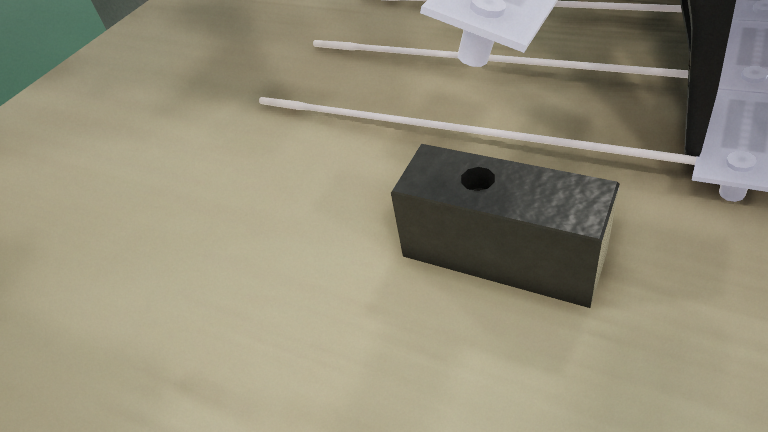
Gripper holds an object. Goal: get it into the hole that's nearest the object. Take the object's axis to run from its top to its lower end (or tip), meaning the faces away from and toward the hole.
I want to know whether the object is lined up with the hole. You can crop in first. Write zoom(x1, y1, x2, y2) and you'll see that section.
zoom(350, 0, 650, 300)
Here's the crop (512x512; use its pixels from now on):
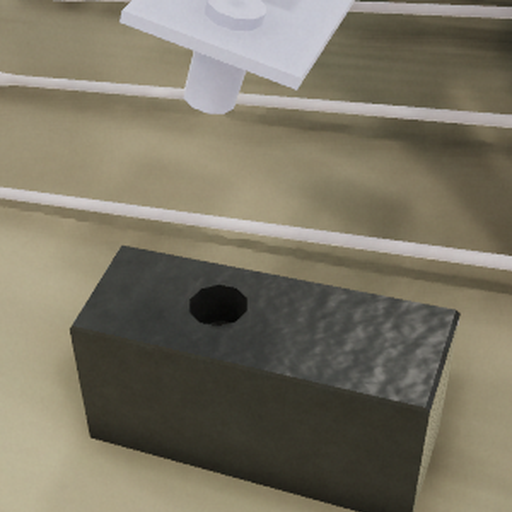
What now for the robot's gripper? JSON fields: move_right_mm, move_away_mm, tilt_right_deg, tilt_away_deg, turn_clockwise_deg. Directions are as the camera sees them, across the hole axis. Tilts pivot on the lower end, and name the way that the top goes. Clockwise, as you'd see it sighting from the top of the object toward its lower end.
{"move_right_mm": 0.0, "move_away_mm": 0.3, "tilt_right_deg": -17, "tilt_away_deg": -1, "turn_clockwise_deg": 0}
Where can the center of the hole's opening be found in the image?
(218, 305)
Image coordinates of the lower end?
(208, 98)
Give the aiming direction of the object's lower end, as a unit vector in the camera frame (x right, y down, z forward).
[-0.14, 0.67, 0.73]
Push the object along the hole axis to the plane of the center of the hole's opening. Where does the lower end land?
(218, 306)
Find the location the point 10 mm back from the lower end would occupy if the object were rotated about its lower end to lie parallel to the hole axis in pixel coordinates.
(205, 19)
